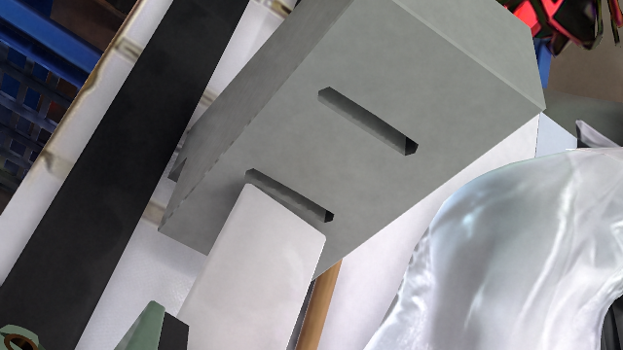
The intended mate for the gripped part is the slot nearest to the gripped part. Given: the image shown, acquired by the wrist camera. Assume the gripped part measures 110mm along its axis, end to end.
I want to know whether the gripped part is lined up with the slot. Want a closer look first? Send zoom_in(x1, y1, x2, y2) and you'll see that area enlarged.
zoom_in(130, 50, 430, 350)
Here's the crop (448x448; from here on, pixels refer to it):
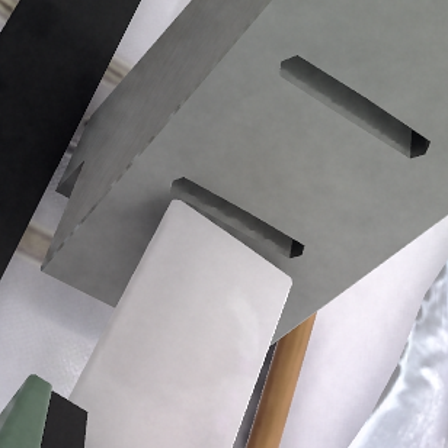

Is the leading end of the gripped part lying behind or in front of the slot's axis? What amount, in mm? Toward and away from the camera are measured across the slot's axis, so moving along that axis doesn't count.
2.7 mm behind

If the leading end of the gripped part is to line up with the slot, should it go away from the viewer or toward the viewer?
Toward

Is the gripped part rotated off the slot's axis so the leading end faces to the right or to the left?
Right

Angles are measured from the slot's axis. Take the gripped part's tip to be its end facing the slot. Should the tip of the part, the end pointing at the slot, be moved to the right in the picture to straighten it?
No
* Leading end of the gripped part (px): (233, 242)
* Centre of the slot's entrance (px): (238, 218)
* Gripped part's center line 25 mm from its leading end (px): (197, 324)
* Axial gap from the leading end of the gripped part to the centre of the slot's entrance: 5.2 mm
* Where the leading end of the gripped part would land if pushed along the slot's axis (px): (237, 226)
